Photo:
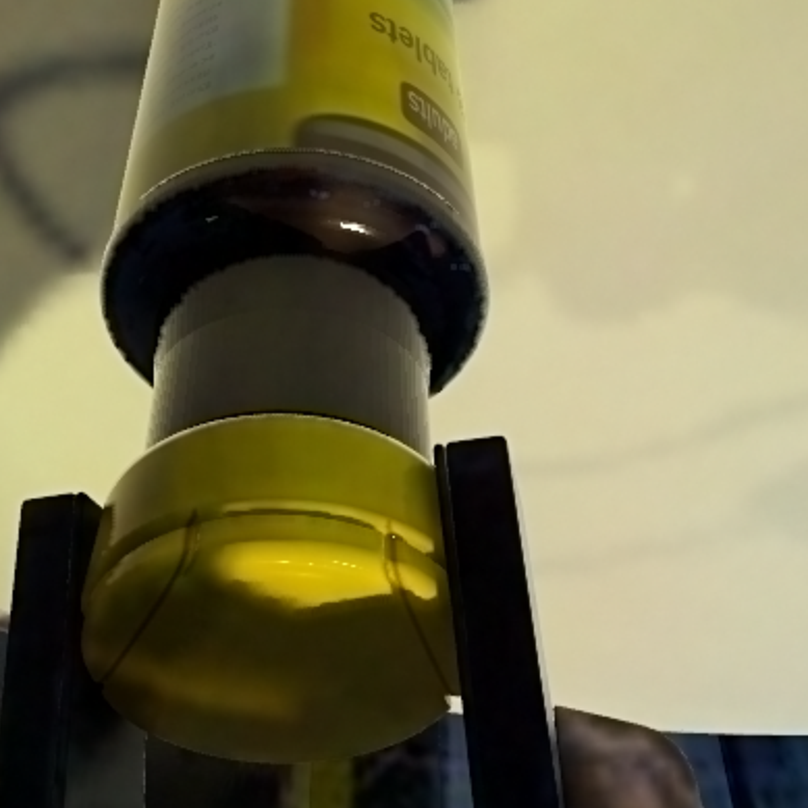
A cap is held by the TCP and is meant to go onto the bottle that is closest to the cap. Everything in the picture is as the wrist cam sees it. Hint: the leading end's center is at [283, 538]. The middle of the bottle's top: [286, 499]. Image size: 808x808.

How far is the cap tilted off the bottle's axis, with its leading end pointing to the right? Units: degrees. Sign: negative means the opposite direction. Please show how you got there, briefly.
Leading end at [283, 538]
10 mm back along its center line: [280, 618]
If it were straight, that would be at [279, 624]
The difference has a component of 1.5 px to the right
At about 9.6 px/mm, that's 1.5 / 9.6 = 0.2 mm
Its rear end leans asin(0.2 / 10) = 1° that way, so its leading end points to the left
Answer: -1

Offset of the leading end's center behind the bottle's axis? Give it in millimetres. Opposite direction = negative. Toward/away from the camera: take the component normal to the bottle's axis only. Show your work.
Leading end at [283, 538], bottle at [286, 499]
Gap along the axis ≈ 3.7 mm
Pushed straight on, it lands at [285, 508]
Its miss has a component of 9.8 px away from the viewer
Scale that way ≈ 4.7 px/mm
Offset = 9.8 / 4.7 = 2.1 mm
Answer: 2.1

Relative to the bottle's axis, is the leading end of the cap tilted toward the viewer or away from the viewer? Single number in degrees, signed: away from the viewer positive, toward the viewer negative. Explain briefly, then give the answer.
If it were straight, the cap would be seen about 61° from end-on
It's seen about 53° from end-on
Its rear end leans 61 - 53 = 8° toward the viewer, so its leading end points away from the viewer
Answer: 8

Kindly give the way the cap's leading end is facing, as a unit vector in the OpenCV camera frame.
[0.01, -0.62, 0.78]

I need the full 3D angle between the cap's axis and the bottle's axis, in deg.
7
